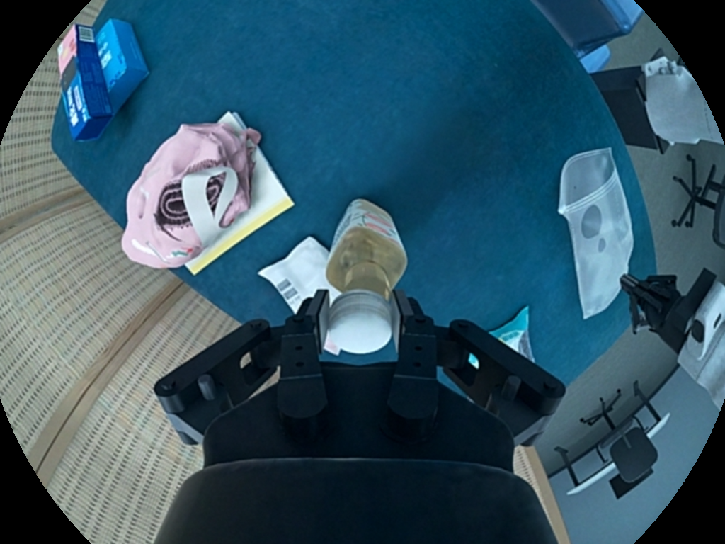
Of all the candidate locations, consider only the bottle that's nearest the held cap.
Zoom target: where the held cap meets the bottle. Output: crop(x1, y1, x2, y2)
crop(300, 260, 410, 370)
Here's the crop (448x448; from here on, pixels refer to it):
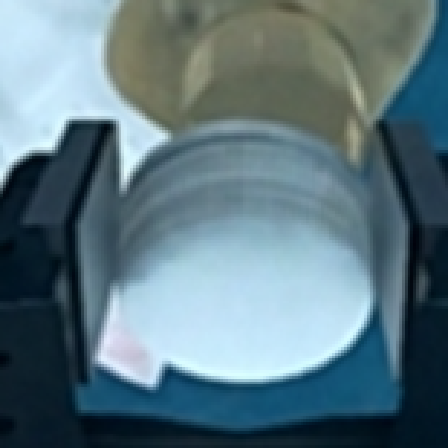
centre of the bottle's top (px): (272, 146)
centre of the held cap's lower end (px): (245, 214)
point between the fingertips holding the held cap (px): (243, 198)
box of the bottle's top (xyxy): [176, 60, 368, 224]
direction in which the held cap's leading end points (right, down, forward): [0.00, -0.58, 0.82]
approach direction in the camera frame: [-0.01, -0.43, 0.90]
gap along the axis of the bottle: 19.3 mm
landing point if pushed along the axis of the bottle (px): (245, 149)
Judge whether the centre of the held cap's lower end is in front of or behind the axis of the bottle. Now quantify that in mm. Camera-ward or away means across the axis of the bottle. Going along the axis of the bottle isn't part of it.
0.4 mm behind
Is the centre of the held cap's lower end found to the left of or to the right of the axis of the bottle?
left
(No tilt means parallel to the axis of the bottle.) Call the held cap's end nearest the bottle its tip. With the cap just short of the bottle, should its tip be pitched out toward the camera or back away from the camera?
Back away from the camera
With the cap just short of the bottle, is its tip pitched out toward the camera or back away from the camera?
Out toward the camera
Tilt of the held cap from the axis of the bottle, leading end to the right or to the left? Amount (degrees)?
0°
